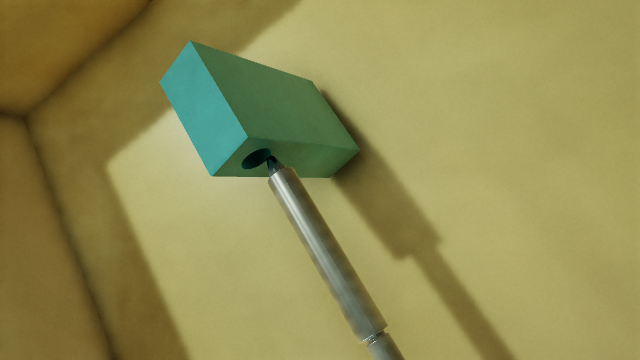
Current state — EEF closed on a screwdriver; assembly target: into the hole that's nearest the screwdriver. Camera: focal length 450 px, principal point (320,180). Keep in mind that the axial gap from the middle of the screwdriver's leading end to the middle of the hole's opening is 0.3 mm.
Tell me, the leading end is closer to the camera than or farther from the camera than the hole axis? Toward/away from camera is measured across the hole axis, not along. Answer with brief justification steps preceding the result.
Leading end at (269,156), hole at (256,158)
Gap along the axis ≈ 0.3 mm
Pushed straight in, it lands at (268,155)
Its miss has a component of 3.3 px farther from the camera
Scale that way ≈ 1.56 px/mm
Offset = 3.3 / 1.56 = 2.1 mm
Answer: Farther
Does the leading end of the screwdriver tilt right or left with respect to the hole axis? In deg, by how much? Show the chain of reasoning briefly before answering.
Leading end at (269,156)
50 mm back along its center line: (363,314)
If it were straight, that would be at (365,313)
The difference has a component of 2.1 px left
At about 4.1 px/mm, that's 2.1 / 4.1 = 0.5 mm
Its tail end leans asin(0.5 / 50) = 1° that way, so its leading end points right
Answer: Right, 1°
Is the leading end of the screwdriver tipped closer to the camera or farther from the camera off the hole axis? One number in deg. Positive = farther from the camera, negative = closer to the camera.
1
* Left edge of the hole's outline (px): (241,167)
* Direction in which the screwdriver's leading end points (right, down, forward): [-0.50, -0.79, 0.36]
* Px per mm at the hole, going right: 3.6
